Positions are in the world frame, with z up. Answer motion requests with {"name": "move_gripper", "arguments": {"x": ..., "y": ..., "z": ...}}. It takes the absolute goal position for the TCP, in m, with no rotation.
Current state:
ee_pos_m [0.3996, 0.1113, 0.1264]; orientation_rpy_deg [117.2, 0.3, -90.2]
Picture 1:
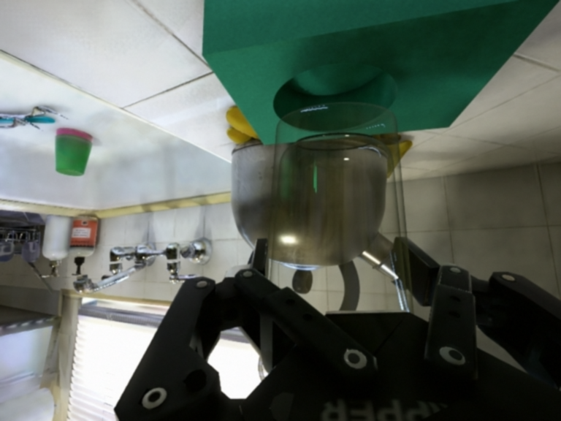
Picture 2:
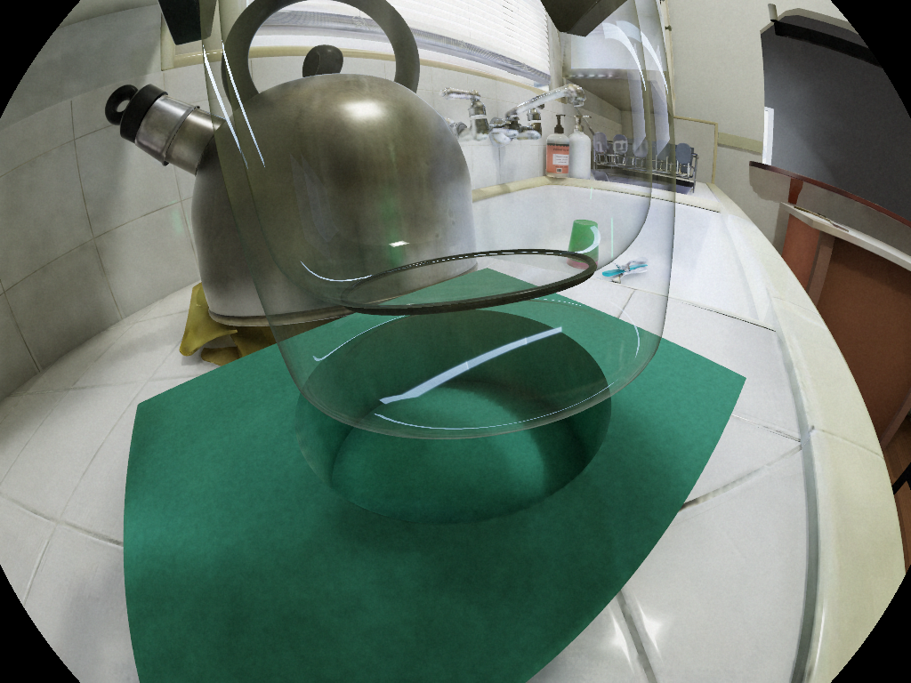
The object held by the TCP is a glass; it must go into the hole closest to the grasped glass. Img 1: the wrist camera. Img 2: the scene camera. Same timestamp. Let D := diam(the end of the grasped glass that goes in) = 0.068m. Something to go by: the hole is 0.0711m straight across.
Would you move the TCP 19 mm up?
{"name": "move_gripper", "arguments": {"x": 0.3996, "y": 0.1113, "z": 0.1454}}
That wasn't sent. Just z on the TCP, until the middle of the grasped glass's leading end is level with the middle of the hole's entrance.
{"name": "move_gripper", "arguments": {"x": 0.3996, "y": 0.1113, "z": 0.1113}}
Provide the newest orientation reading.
[117.2, 0.3, -90.2]
